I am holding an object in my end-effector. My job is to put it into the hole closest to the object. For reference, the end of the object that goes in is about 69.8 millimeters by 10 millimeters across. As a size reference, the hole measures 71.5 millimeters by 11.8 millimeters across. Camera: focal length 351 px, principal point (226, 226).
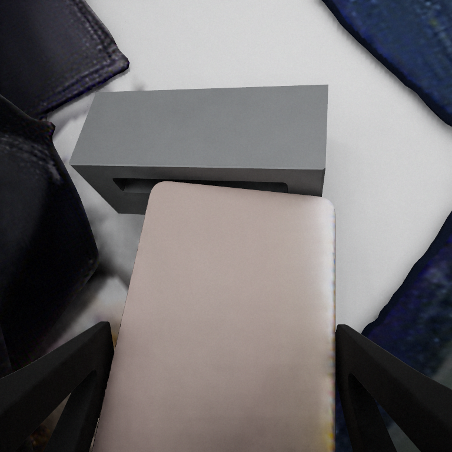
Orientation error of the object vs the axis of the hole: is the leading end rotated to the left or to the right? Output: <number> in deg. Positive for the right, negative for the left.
-1
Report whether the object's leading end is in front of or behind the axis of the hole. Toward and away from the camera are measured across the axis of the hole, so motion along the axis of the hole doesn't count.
in front
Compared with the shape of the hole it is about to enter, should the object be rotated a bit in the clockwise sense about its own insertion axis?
No
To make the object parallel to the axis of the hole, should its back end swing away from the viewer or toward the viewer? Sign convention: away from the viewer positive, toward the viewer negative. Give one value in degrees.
-1
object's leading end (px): (242, 192)
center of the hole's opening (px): (197, 187)
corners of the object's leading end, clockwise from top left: (158, 178), (331, 195), (324, 207), (162, 190)
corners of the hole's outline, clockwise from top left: (110, 177), (287, 182), (288, 198), (123, 192)
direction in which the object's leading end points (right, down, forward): [0.12, -0.92, 0.38]
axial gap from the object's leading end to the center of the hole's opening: 1.5 mm
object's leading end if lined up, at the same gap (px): (197, 191)
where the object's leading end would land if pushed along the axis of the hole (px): (243, 189)
